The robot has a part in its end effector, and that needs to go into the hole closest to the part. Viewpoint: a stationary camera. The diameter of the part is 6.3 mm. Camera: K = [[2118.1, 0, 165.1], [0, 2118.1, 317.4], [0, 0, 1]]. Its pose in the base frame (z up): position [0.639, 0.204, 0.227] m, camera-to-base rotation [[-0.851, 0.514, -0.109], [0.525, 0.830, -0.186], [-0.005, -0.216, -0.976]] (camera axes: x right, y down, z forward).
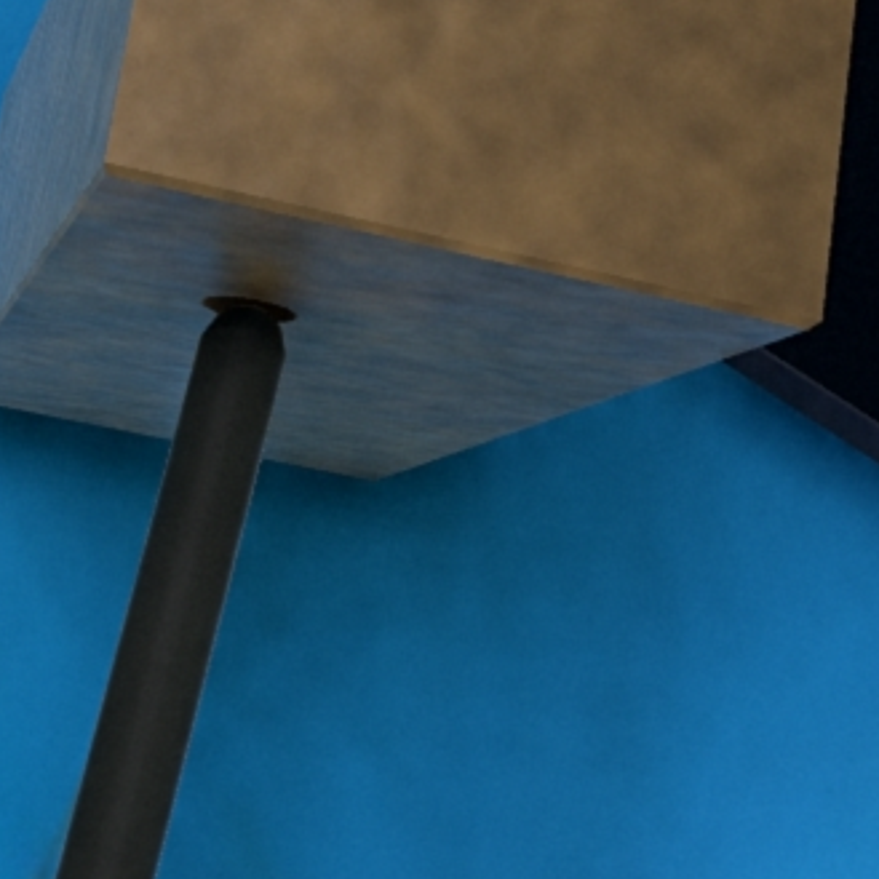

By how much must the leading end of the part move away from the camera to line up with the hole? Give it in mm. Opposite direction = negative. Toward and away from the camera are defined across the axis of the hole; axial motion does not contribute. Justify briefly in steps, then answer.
Leading end at (252, 310), hole at (249, 309)
Gap along the axis ≈ 0.5 mm
Pushed straight in, it lands at (254, 303)
Its miss has a component of 6.9 px toward the camera
Scale that way ≈ 3.06 px/mm
Offset = 6.9 / 3.06 = 2.3 mm
=> 2.3
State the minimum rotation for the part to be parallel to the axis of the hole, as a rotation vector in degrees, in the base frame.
[-7, 6, 5]
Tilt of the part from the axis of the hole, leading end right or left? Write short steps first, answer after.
Leading end at (252, 310)
30 mm back along its center line: (149, 709)
If it were straight, that would be at (184, 726)
The difference has a component of 37.2 px left
At about 14.64 px/mm, that's 37.2 / 14.64 = 2.5 mm
Its back end leans asin(2.5 / 30) = 5° that way, so its leading end points right
=> right
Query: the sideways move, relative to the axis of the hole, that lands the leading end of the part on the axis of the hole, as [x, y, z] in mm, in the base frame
[0.2, -0.2, -2.3]
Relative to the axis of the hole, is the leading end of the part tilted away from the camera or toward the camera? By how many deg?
away, 10°
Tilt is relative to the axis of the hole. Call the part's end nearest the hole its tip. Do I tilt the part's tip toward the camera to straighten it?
Yes.
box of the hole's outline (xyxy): [200, 296, 297, 322]
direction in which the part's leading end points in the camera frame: [0.25, -0.90, 0.37]
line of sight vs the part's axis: 68°
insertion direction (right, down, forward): [0.17, -0.96, 0.21]
